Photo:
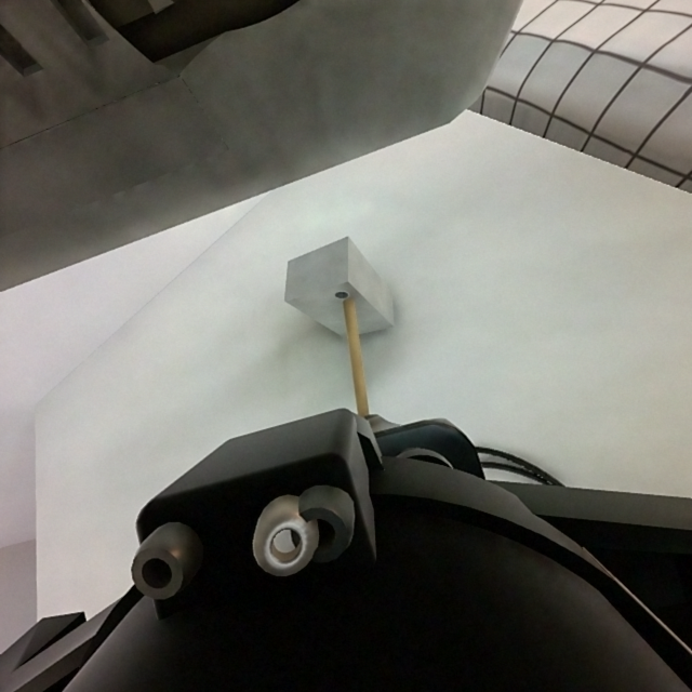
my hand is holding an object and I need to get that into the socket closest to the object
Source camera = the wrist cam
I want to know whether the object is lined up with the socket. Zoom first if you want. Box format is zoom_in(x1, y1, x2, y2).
zoom_in(300, 260, 410, 370)
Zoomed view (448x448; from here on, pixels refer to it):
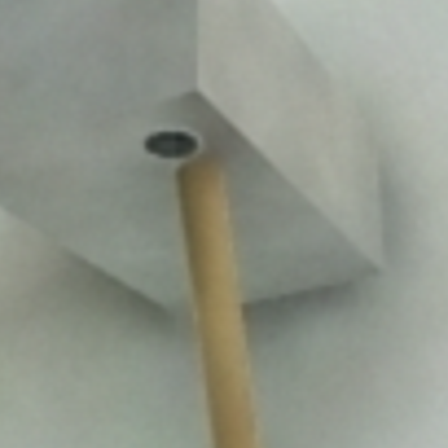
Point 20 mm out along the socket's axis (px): (170, 276)
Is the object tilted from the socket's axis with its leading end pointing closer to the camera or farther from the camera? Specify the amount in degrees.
1.0° farther
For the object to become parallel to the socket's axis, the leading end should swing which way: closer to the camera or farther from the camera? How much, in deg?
1.0° closer
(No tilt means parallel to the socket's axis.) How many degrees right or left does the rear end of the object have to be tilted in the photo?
6.8° left.
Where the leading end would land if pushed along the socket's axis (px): (198, 158)
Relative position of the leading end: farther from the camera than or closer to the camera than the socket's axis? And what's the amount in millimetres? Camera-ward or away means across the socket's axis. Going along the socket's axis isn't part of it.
4 mm farther
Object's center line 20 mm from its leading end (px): (215, 299)
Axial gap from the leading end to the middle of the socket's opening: 2 mm
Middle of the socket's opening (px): (171, 144)
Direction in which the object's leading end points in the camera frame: [-0.12, -0.93, 0.34]
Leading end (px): (198, 171)
